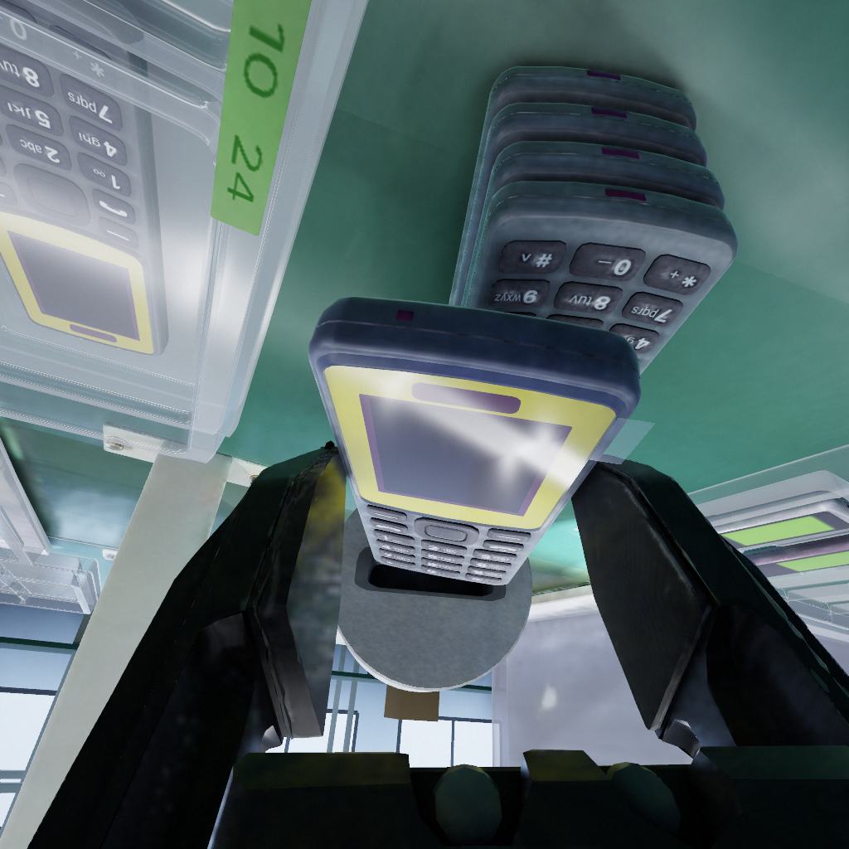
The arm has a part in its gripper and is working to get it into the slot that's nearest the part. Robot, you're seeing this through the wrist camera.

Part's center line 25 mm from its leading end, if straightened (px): (451, 542)
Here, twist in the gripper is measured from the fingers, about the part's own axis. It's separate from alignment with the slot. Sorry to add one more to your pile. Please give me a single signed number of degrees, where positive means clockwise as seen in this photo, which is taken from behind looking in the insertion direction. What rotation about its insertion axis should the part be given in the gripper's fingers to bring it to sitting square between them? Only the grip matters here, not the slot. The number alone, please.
-11
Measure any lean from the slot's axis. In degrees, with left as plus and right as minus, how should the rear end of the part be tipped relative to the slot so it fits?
-5°
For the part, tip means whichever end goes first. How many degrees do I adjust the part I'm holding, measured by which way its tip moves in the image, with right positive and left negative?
-5°
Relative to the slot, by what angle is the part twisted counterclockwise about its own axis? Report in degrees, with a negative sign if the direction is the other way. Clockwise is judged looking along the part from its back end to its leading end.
-7
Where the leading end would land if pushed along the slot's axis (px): (436, 573)
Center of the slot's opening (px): (431, 572)
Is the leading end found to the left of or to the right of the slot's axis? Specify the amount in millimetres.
1.9 mm right
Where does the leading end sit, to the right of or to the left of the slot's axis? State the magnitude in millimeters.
1.9 mm right
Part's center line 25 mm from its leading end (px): (444, 542)
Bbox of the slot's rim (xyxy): [367, 550, 493, 596]
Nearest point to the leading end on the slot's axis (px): (436, 561)
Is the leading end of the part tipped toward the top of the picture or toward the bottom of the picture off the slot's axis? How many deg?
0°
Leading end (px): (441, 562)
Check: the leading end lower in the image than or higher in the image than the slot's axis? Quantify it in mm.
0.1 mm lower
